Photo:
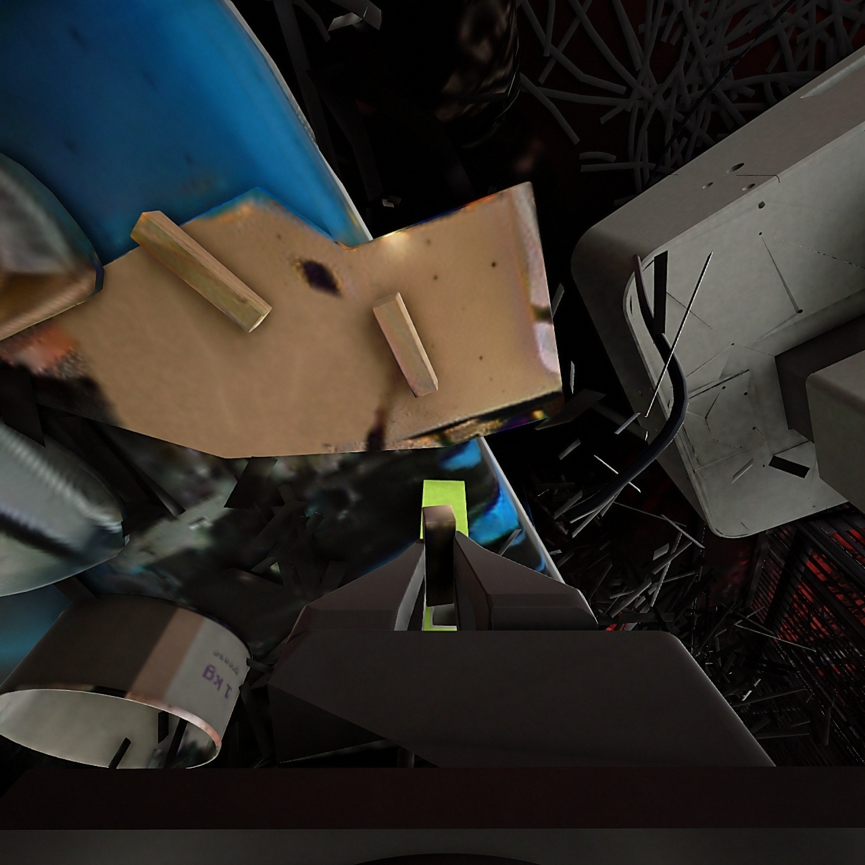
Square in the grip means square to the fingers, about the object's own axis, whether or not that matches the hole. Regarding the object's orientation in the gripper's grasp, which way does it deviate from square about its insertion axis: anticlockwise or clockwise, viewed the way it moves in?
Anticlockwise

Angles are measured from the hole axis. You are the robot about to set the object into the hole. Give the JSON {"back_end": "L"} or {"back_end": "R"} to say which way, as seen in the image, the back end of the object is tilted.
{"back_end": "L"}

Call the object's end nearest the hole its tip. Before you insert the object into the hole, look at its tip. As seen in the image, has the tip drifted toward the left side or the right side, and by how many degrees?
The right side, 2 degrees

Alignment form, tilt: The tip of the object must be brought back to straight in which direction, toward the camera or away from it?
The tip must be brought back 10° away from the camera.

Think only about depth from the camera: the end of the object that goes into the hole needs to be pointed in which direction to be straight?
Away from the camera

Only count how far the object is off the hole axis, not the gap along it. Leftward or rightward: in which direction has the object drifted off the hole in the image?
Leftward

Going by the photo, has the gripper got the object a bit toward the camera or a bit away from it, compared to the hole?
A bit away from the camera, 4 mm.

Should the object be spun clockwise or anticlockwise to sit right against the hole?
clockwise

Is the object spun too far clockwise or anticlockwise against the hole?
anticlockwise

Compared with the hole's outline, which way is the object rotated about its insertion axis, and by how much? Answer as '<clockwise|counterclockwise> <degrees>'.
counterclockwise 9
